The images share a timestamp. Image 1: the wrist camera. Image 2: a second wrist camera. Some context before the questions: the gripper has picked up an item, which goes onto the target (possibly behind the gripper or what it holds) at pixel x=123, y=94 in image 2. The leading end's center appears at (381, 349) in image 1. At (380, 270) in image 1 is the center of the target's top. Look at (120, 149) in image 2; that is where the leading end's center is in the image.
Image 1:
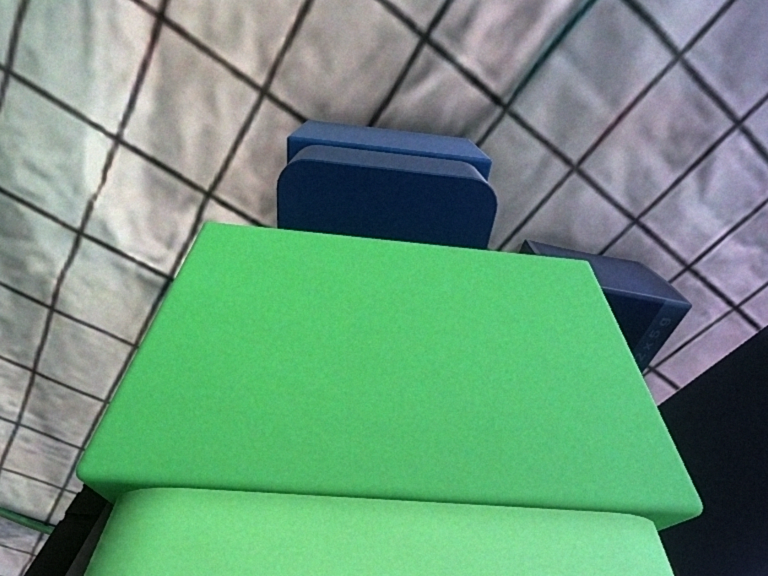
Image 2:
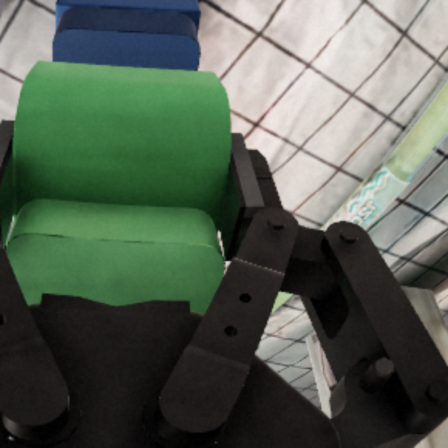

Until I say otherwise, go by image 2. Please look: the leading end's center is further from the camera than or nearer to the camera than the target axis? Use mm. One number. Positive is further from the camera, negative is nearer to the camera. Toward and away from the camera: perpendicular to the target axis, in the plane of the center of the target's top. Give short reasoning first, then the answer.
Image 2: leading end at (120, 149), target at (123, 94)
Image 1: leading end at (381, 349), target at (380, 270)
Let g be the gap along the axis, d the offset away from image 2's camera, and s the offset to the right in image 2
s ≈ -0.5 mm
In image 2 it looks 20.3 mm out along the axis: 0.57 g + 0.82 d = 20.3
In image 1 it looks 17.0 mm out along the axis: 0.46 g - 0.89 d - 0.06 s = 17.0
Solving: g = 36.2 mm, d = -0.4 mm
=> -0.4

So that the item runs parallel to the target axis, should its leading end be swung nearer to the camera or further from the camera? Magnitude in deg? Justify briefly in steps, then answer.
Leading end at (120, 149)
50 mm back along its center line: (117, 221)
If it were straight, that would be at (116, 261)
The difference has a component of 33.0 px nearer to the camera
At about 2.19 px/mm, that's 33.0 / 2.19 = 15.1 mm
Its rear end leans asin(15.1 / 50) = 18° that way, so its leading end points further from the camera
=> nearer, 18°

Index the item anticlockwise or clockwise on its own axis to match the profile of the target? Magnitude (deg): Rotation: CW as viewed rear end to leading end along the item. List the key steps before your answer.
Across its leading end, its midline runs from (34, 143) to (206, 154)
Matched to the target, that would run from (34, 143) to (206, 153)
So it's rolled about 0°
=> 0°

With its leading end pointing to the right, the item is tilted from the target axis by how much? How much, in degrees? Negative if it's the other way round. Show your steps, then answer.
Leading end at (120, 149)
50 mm back along its center line: (117, 221)
If it were straight, that would be at (116, 261)
The difference has a component of 0.1 px to the right
At about 3.62 px/mm, that's 0.1 / 3.62 = 0.0 mm
Its rear end leans asin(0.0 / 50) = 0° that way
=> 0

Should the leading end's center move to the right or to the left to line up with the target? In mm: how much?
right, 0.5 mm
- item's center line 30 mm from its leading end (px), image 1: (376, 501)
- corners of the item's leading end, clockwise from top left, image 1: (202, 219), (590, 259), (480, 421), (252, 405)
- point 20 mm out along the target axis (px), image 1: (379, 307)
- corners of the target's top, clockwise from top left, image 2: (51, 26), (204, 34), (186, 151), (53, 143)
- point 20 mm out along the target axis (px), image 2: (122, 123)
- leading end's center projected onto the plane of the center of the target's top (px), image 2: (122, 93)
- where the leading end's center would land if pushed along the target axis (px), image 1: (381, 272)

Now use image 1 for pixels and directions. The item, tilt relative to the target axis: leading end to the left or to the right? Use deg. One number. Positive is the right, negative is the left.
1

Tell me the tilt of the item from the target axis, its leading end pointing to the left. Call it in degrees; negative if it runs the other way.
-1
